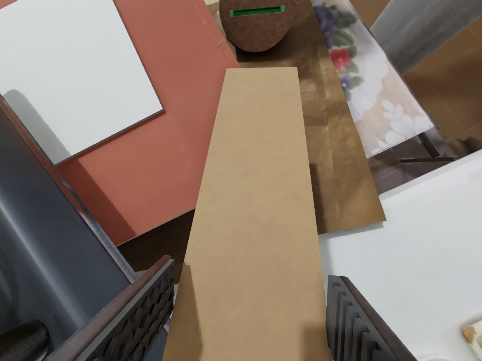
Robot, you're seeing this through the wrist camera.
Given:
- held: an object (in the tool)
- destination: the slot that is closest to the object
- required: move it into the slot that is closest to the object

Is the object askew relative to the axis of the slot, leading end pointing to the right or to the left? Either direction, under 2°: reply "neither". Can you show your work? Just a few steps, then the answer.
Leading end at (260,69)
50 mm back along its center line: (258,108)
If it were straight, that would be at (263,105)
The difference has a component of 4.9 px to the left
At about 1.37 px/mm, that's 4.9 / 1.37 = 3.6 mm
Its back end leans asin(3.6 / 50) = 4° that way, so its leading end points to the right
So: Right
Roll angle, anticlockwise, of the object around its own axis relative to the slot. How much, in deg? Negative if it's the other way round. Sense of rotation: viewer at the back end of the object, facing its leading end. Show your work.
Across its leading end, its midline runs from (226,70) to (296,68)
Matched to the slot, that would run from (226,70) to (296,68)
So it's rolled about 0°
So: 0
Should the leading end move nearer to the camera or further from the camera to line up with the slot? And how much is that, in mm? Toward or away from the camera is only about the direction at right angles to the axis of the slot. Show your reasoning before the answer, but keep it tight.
Leading end at (260,69), slot at (256,11)
Gap along the axis ≈ 146.8 mm
Pushed straight in, it lands at (257,11)
Its miss has a component of 0.4 px further from the camera
Scale that way ≈ 0.94 px/mm
Offset = 0.4 / 0.94 = 0.4 mm
So: 0.4 mm nearer
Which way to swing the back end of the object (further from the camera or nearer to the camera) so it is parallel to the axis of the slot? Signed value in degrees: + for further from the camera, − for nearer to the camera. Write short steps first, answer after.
If it were straight, the object would be seen about 28° from end-on
It's seen about 31° from end-on
Its back end leans 31 - 28 = 3° further from the camera, so its leading end points nearer to the camera
So: -3
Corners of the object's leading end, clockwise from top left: (226,68), (297,66), (296,69), (226,71)
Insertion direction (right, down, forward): [0.03, -0.84, 0.55]
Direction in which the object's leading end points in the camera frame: [0.09, -0.87, 0.49]
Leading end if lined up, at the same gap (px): (260,68)
